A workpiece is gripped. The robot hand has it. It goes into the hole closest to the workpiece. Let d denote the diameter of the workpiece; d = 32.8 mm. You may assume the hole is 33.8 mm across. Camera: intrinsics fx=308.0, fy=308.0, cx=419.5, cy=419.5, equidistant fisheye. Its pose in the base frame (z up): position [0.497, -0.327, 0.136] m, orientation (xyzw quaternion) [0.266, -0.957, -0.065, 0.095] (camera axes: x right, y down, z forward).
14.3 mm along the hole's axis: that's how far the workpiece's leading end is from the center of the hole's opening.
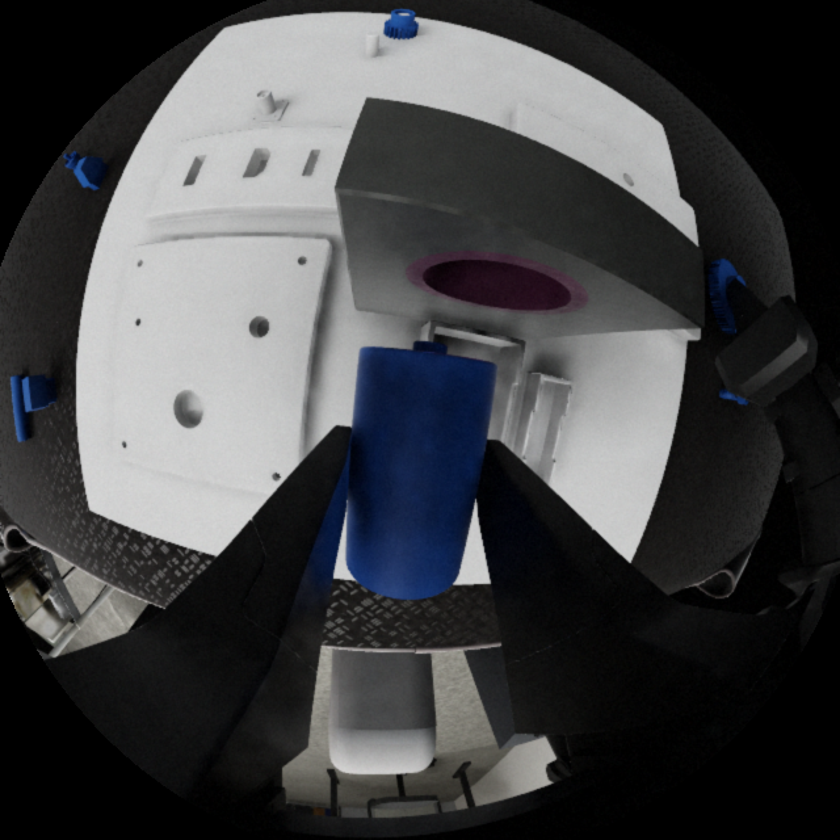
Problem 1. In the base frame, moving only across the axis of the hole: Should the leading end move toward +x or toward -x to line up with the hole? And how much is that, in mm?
-x, 10.8 mm
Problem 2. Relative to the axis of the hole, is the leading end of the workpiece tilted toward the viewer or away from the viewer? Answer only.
Toward
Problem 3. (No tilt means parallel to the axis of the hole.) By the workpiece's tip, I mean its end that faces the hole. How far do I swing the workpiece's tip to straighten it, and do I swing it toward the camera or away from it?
2°, away from the camera
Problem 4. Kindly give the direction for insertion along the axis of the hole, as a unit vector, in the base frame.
[0.39, -0.92, 0.00]
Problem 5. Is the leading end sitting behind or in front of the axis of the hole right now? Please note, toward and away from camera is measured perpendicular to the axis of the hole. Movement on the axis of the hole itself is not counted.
Behind
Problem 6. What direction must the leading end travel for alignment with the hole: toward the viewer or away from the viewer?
Toward
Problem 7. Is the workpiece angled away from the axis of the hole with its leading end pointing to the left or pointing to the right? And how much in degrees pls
Left, 1°
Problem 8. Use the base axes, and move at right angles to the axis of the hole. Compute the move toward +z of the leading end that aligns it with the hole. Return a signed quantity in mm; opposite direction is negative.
7.4
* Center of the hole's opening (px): (496, 289)
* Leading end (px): (430, 342)
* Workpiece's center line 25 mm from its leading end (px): (417, 445)
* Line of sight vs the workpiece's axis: 86°
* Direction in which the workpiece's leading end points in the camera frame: [0.12, -0.98, -0.18]
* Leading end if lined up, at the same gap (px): (488, 350)
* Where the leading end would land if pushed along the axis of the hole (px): (439, 285)
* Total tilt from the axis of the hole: 2°
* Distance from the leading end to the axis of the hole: 13.9 mm
